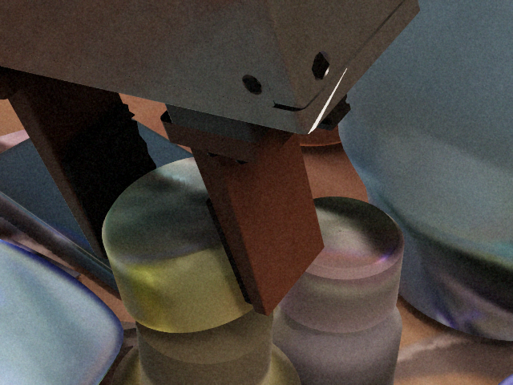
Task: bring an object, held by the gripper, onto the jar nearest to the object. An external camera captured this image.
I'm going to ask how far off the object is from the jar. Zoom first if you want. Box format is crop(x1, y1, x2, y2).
crop(20, 115, 290, 385)
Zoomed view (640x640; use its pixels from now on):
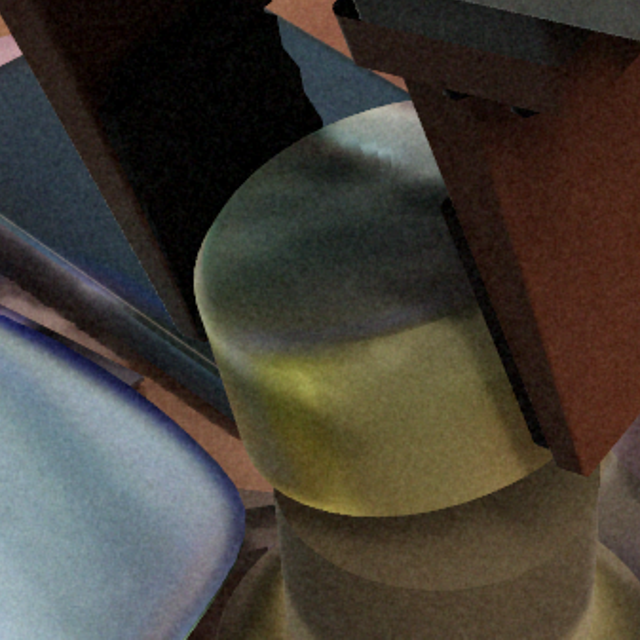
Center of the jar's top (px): x=437, y=468
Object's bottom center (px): x=436, y=367
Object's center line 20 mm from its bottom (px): x=392, y=233
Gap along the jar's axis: 7.8 mm
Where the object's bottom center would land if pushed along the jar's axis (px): x=437, y=417
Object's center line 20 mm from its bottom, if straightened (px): x=434, y=233
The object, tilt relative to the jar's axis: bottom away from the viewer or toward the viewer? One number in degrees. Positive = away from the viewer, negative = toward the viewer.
-2
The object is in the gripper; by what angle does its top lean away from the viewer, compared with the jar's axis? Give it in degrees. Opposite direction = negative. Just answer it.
2
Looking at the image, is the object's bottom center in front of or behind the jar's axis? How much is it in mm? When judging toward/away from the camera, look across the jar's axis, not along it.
Behind, 8.5 mm
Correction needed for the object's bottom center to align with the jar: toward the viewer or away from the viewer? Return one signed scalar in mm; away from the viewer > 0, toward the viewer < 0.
-8.5
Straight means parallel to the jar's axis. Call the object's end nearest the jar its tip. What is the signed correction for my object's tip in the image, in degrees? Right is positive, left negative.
-14°
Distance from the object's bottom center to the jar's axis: 8.5 mm
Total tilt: 14 deg
